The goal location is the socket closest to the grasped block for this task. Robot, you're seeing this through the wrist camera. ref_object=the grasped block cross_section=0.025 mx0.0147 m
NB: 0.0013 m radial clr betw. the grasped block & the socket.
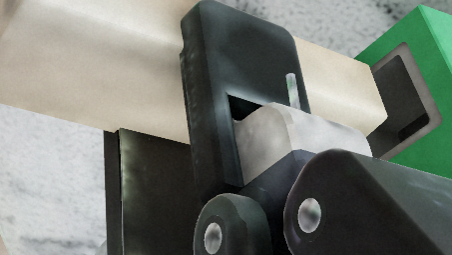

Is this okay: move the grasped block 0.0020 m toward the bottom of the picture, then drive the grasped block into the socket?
No. That move goes the wrong way. Swing the grasped block's rear end 7° toward the bottom of the picture and 9° nearer to the camera, pivoting on its leading end. Twist it 4° clockwise, as seen from its rear end. Move the grasped block 0.0020 m toward the top of the picture. Then push it straight in.

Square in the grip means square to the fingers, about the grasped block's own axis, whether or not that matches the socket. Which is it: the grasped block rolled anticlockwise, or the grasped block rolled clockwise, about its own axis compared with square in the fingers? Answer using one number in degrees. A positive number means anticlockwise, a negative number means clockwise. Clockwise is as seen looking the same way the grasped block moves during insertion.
5

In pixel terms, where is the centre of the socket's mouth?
(368, 120)

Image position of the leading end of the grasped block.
(341, 125)

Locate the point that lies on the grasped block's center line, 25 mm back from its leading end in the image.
(246, 95)

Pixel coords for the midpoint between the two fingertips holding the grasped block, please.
(192, 64)

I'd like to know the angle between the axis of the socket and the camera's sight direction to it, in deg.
39

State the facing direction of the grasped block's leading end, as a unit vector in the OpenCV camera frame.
[0.79, 0.28, 0.54]

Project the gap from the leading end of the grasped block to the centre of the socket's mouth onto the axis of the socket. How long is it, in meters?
0.0080 m

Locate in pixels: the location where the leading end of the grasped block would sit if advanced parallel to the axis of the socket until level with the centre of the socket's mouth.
(365, 129)

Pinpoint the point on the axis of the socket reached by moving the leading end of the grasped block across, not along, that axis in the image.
(344, 116)
